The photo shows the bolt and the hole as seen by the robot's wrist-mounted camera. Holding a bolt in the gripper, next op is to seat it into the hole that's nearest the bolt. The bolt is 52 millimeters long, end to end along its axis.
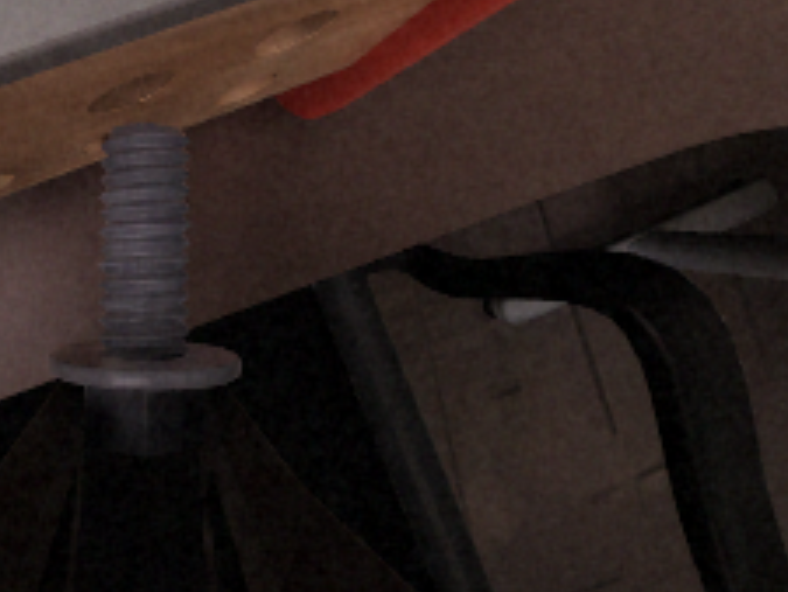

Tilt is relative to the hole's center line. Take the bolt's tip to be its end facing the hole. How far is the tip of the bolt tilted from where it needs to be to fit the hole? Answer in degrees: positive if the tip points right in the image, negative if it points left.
+23°
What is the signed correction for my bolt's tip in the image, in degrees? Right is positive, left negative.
-23°
